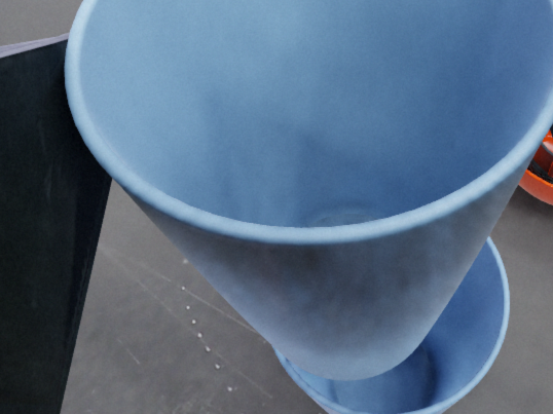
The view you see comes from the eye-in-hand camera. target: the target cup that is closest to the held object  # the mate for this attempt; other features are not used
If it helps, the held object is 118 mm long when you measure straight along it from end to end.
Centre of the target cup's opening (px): (386, 286)
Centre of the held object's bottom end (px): (349, 288)
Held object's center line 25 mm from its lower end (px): (345, 255)
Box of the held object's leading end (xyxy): [260, 210, 436, 381]
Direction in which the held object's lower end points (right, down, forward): [-0.01, 0.60, 0.80]
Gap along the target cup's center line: 19.5 mm
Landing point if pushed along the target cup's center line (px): (351, 309)
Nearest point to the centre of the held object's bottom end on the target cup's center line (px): (387, 263)
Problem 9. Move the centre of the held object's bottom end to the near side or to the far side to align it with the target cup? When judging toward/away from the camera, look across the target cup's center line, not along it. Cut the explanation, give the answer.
Far side
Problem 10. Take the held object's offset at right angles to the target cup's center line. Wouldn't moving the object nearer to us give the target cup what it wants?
No
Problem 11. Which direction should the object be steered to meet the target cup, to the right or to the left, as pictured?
It should be steered to the right.
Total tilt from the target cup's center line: 0 degrees
